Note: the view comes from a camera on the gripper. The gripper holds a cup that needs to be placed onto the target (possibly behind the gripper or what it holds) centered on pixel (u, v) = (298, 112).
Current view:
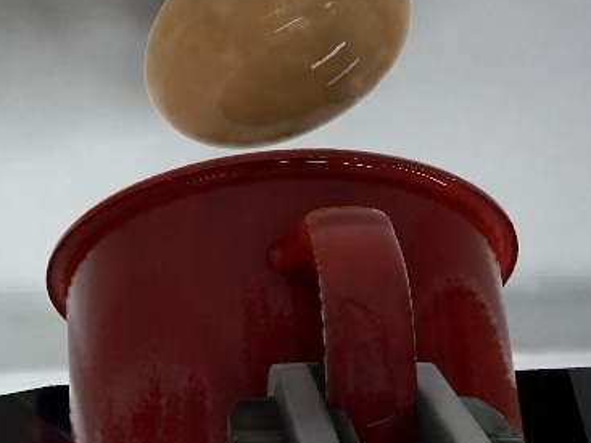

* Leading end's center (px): (274, 266)
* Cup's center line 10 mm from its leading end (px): (278, 312)
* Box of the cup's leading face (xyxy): [49, 143, 509, 354]
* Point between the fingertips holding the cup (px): (345, 423)
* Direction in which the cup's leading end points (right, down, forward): [-0.02, -0.89, 0.46]
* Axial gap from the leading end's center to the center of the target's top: 29.9 mm
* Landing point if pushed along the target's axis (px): (255, 144)
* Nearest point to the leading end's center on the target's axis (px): (320, 238)
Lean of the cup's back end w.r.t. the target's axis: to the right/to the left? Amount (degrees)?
Left, 3°
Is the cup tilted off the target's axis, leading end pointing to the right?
Yes
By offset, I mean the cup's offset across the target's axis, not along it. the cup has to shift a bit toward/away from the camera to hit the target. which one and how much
toward, 8.6 mm
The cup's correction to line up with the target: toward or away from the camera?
Toward
